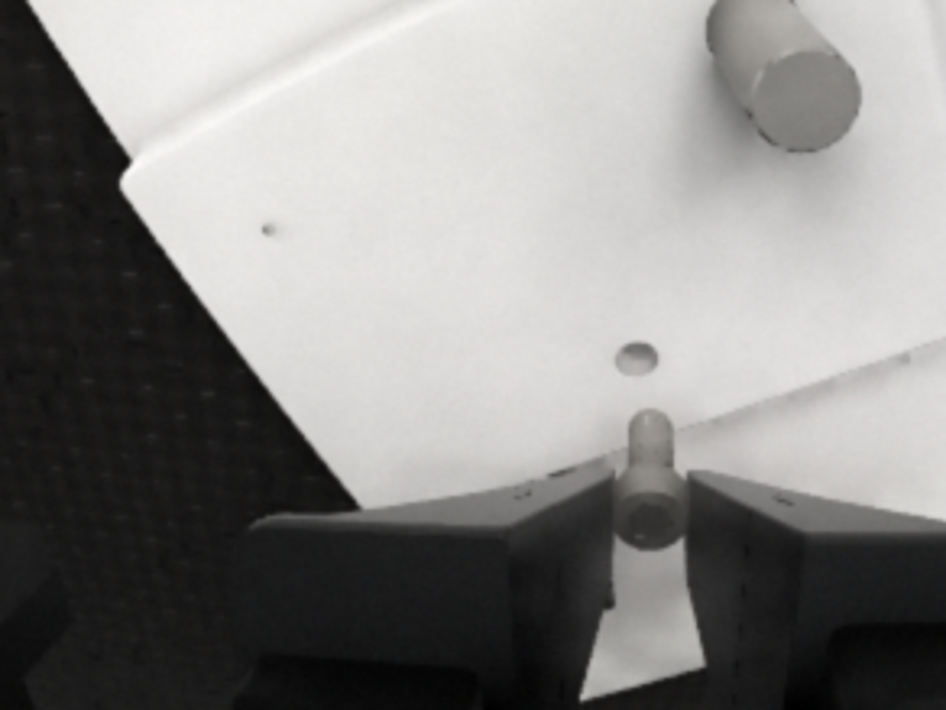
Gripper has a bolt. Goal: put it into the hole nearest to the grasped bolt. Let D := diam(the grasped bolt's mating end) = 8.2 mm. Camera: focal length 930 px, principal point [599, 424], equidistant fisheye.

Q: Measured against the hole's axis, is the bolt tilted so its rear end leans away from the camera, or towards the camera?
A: towards
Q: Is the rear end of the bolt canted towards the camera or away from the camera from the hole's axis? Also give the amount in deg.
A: towards, 8°
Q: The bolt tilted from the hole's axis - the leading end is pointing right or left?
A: right
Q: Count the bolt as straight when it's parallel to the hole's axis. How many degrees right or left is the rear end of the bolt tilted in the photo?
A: 5° left.
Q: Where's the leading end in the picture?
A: [650, 426]
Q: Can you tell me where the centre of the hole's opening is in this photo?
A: [636, 360]
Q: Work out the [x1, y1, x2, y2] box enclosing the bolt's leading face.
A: [629, 408, 672, 444]
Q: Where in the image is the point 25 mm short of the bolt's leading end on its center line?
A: [650, 509]
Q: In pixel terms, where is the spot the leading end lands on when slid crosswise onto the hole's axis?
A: [648, 434]
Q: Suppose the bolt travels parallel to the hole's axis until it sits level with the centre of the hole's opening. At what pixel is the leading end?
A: [638, 353]
